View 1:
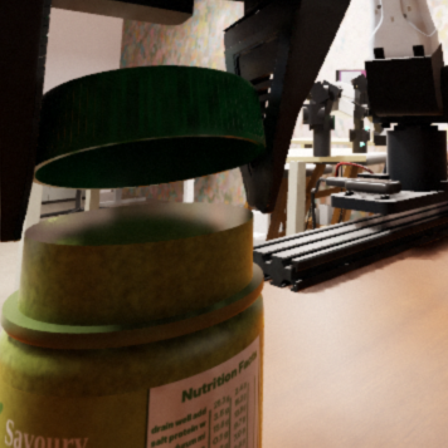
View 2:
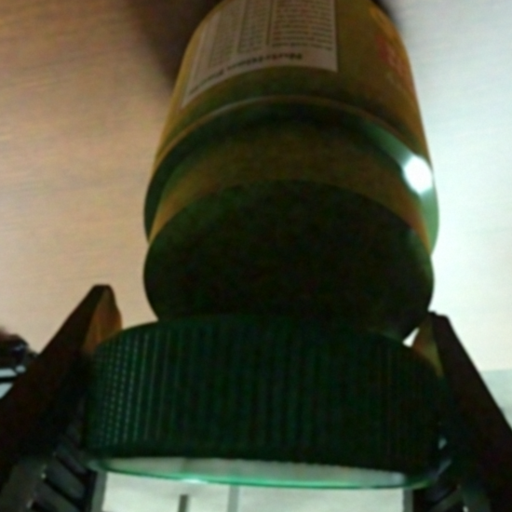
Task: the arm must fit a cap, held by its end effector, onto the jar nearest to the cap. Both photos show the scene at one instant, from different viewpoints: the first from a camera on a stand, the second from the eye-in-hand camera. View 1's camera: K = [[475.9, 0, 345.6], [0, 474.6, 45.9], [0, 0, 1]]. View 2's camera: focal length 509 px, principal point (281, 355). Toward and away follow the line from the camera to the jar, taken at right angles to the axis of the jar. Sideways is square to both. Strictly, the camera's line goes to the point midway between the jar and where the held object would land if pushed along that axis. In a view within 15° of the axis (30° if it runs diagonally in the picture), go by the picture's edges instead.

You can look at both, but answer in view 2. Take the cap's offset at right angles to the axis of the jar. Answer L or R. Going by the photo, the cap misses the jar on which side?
L
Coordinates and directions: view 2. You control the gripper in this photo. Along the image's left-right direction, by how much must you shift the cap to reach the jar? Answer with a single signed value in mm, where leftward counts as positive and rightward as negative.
-4 mm
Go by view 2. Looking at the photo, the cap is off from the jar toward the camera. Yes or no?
No
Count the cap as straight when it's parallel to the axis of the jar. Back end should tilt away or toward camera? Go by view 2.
toward
